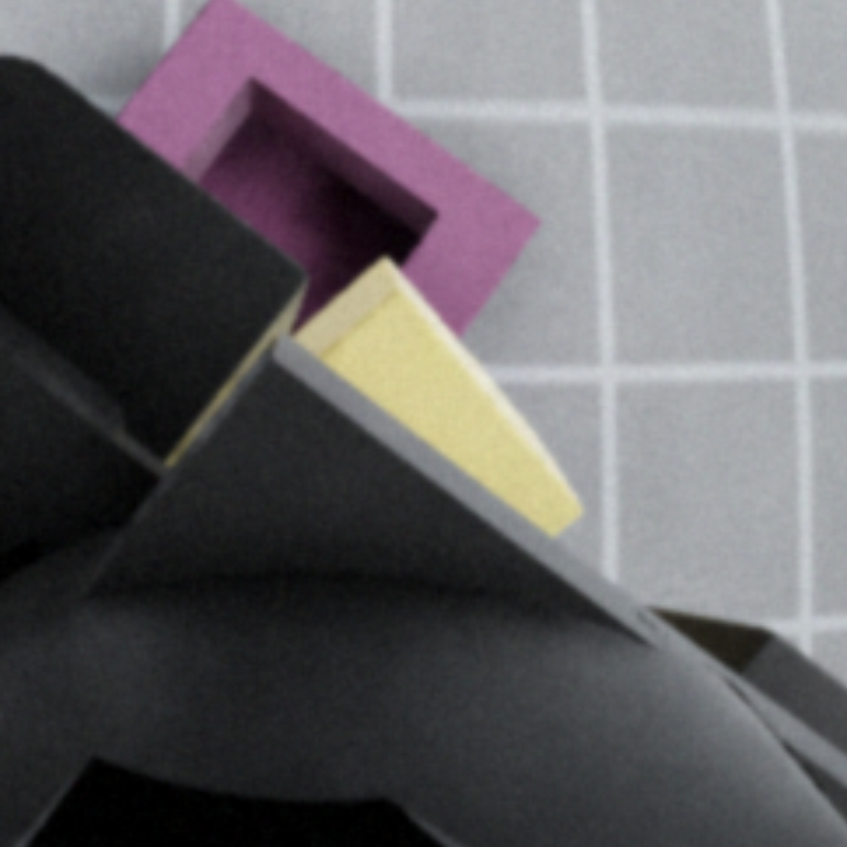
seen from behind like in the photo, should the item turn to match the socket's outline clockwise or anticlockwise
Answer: anticlockwise
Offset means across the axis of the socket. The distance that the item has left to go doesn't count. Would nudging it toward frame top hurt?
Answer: No
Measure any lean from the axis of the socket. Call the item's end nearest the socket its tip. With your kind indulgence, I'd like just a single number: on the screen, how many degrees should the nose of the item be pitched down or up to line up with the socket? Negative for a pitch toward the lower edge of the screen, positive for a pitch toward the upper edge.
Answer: -16°
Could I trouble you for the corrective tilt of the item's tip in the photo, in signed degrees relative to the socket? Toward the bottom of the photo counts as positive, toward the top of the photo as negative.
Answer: +16°
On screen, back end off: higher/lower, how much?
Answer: Lower, 16°
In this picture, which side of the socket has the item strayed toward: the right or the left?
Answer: It has strayed toward the right.
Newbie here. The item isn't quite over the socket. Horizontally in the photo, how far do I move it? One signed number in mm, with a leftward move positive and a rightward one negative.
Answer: +13.3 mm
